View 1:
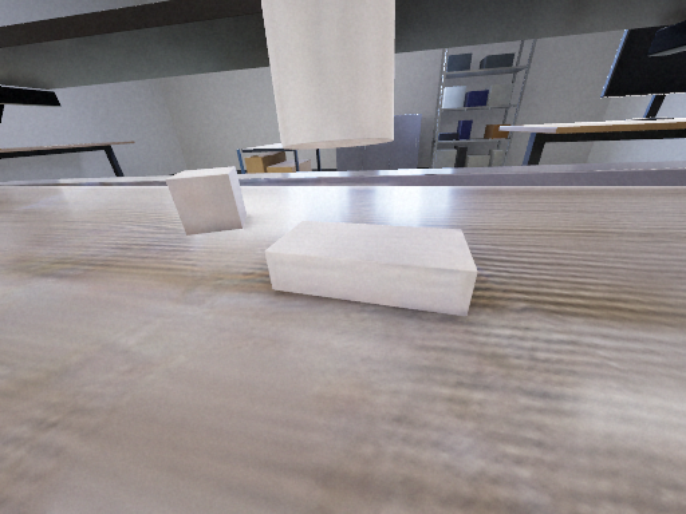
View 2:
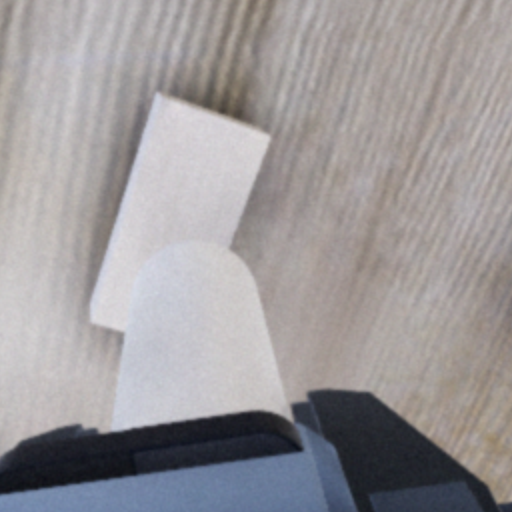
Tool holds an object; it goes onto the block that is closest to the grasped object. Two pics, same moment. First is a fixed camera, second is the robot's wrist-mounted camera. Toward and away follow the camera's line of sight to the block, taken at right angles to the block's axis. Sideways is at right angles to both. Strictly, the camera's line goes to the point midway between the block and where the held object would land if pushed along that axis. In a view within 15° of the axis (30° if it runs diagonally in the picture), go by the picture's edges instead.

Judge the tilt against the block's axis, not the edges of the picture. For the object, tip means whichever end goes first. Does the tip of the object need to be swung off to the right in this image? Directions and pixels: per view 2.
No.

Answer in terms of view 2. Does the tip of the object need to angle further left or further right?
Further left

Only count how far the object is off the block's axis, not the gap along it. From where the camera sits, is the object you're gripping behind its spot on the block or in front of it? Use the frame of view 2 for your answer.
Behind

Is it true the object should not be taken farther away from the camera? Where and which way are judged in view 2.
Yes
